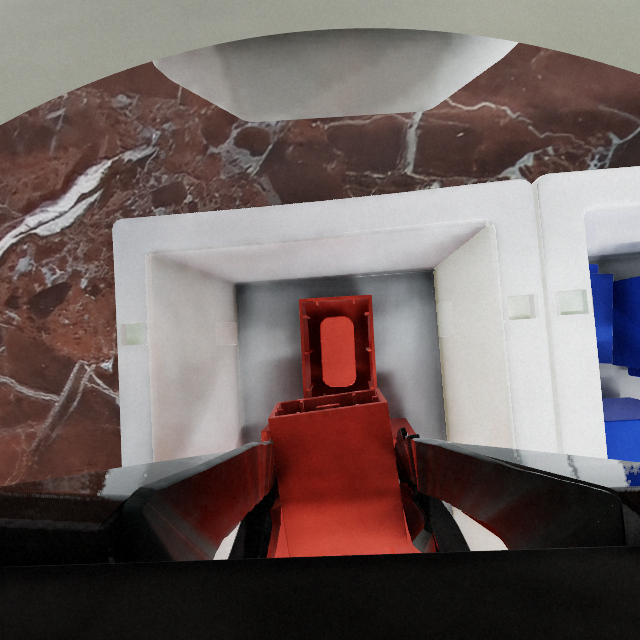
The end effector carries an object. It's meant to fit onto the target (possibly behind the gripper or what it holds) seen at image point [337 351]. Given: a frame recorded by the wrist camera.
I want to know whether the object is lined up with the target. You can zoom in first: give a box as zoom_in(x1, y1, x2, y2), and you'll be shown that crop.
zoom_in(110, 220, 500, 610)
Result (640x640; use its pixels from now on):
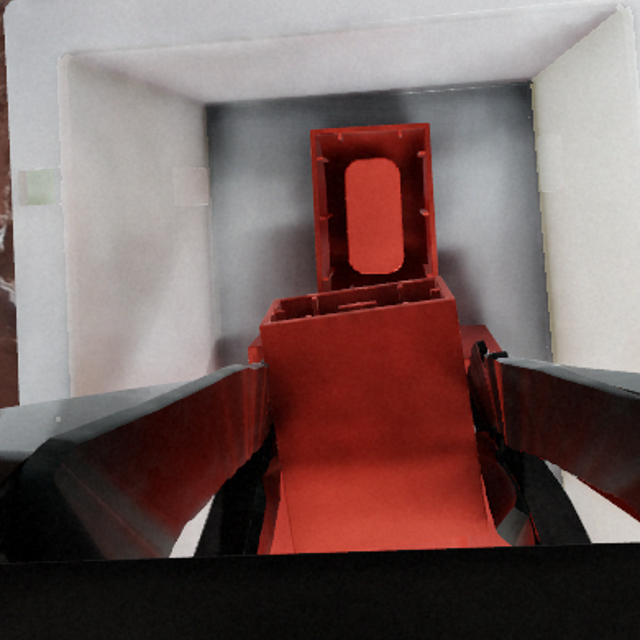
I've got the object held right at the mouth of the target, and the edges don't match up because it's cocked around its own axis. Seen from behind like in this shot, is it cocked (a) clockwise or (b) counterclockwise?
b
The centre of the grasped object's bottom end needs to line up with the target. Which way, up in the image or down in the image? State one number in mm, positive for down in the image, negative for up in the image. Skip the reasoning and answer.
-30.0
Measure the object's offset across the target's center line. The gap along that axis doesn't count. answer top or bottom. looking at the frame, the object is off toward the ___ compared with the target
bottom
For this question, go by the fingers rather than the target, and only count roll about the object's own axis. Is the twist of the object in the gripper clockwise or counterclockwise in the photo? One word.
counterclockwise
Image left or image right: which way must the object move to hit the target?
Image left
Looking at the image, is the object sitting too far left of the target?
No
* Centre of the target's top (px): x=373, y=216
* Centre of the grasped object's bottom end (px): x=371, y=387
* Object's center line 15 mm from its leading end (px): x=373, y=427
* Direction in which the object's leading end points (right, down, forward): [0.03, -0.03, 1.00]
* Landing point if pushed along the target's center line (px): x=378, y=331
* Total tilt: 5 degrees
